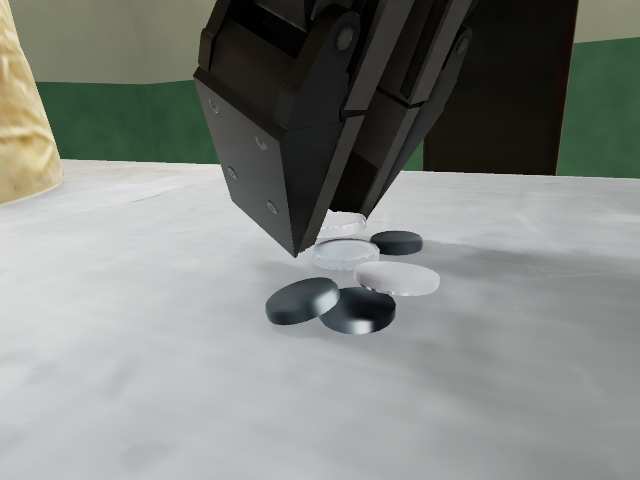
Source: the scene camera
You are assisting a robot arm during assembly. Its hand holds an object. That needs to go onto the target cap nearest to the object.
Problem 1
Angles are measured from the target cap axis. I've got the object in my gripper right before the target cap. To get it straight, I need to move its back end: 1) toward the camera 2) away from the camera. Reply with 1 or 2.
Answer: 1
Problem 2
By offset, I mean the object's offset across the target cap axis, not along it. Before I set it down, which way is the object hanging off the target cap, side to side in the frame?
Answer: Left
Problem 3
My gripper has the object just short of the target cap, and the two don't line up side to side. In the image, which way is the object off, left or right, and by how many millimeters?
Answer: Left, 4 mm
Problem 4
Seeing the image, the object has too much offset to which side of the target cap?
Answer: The left
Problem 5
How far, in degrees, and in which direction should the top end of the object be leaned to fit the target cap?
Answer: 2° to the right
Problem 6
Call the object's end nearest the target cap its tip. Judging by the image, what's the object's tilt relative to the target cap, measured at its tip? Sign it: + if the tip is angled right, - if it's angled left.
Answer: 2°
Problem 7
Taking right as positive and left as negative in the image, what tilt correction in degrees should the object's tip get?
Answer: -2°
